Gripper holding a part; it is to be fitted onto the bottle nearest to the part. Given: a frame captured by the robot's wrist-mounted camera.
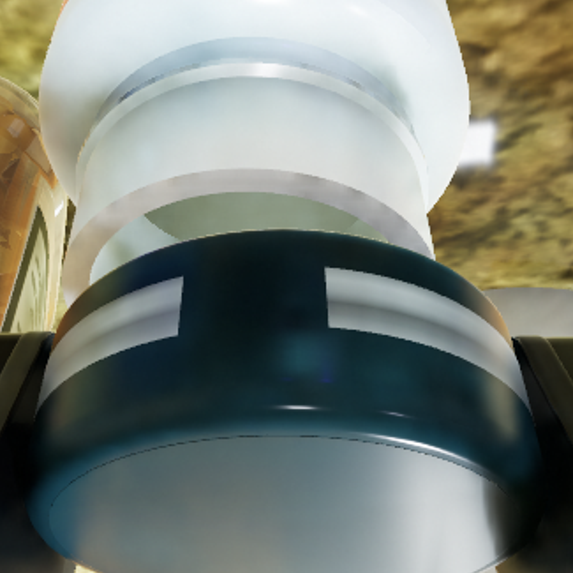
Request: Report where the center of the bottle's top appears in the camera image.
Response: [249, 304]

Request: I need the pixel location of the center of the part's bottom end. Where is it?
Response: [278, 376]

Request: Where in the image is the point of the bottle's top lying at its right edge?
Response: [437, 305]

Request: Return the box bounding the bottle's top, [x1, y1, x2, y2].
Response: [62, 168, 439, 395]

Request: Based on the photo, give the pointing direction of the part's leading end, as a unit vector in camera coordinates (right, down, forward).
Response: [0.02, -0.76, 0.65]

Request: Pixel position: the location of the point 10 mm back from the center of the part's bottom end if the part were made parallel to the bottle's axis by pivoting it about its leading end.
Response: [280, 488]

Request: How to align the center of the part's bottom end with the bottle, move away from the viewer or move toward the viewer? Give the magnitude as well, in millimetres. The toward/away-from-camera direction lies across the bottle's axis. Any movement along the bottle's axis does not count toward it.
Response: away, 2.1 mm

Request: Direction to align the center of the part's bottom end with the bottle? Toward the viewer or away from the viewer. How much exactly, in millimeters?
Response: away, 2.1 mm

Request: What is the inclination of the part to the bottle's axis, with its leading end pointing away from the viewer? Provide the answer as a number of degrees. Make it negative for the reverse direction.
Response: 0

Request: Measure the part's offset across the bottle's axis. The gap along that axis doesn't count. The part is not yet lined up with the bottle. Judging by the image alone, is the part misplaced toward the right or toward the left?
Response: Toward the right

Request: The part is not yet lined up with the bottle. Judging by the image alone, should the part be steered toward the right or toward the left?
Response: Toward the left
